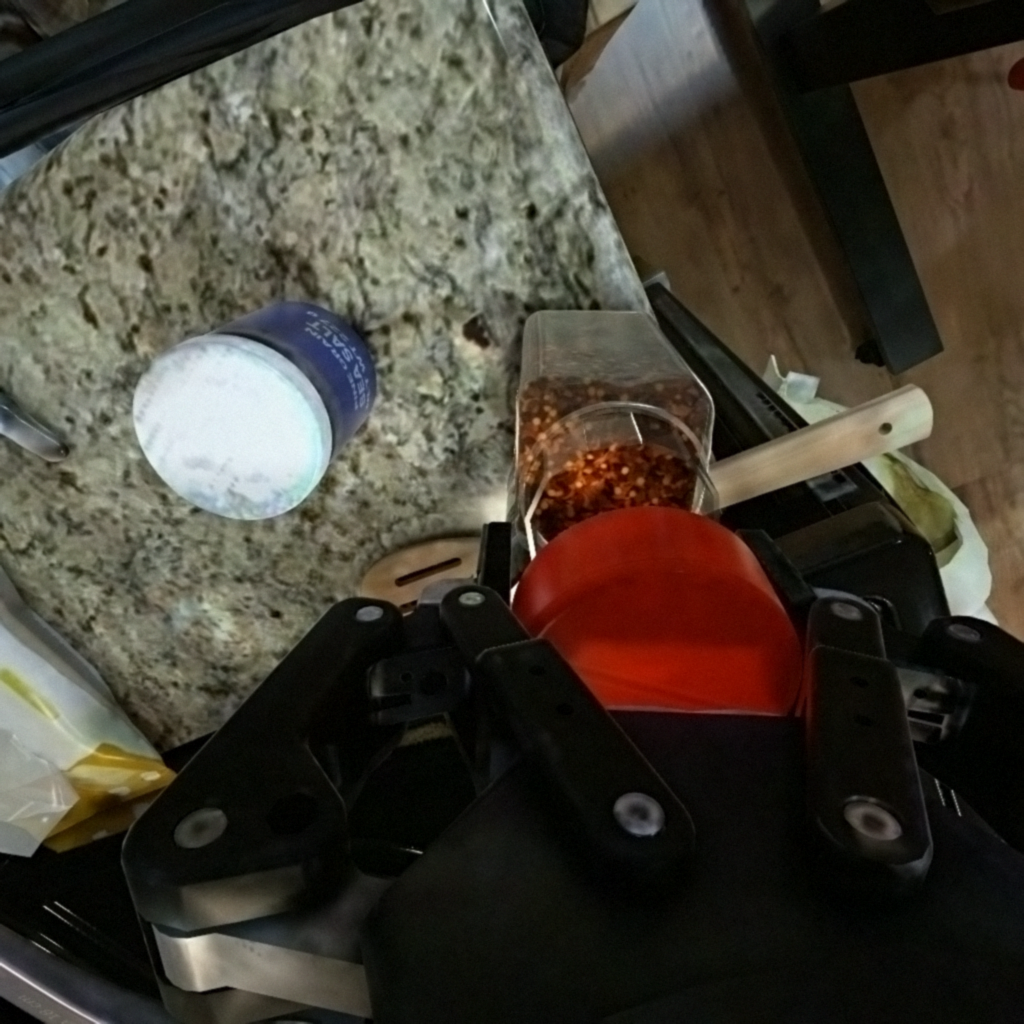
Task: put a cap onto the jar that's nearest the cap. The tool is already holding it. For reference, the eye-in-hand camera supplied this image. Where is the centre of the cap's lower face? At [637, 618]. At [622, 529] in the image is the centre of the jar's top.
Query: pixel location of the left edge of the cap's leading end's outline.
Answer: [514, 642]

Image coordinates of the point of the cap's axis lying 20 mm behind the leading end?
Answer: [652, 682]

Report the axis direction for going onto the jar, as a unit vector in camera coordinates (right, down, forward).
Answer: [0.04, -0.48, 0.88]

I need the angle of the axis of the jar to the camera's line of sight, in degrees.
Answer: 31.0°

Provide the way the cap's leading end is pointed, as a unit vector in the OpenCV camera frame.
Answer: [0.03, -0.47, 0.88]

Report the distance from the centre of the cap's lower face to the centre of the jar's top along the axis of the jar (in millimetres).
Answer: 28 mm

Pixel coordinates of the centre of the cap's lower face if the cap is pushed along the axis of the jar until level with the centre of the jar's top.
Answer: [622, 550]

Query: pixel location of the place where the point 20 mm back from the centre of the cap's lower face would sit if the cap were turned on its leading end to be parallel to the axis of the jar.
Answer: [651, 682]

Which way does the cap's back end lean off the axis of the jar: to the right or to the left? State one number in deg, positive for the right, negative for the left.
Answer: +0.2

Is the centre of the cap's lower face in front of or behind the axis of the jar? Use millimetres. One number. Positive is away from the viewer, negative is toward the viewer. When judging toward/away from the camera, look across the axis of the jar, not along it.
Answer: +6

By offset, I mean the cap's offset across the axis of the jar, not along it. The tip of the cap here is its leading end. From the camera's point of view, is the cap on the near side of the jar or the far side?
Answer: The far side.
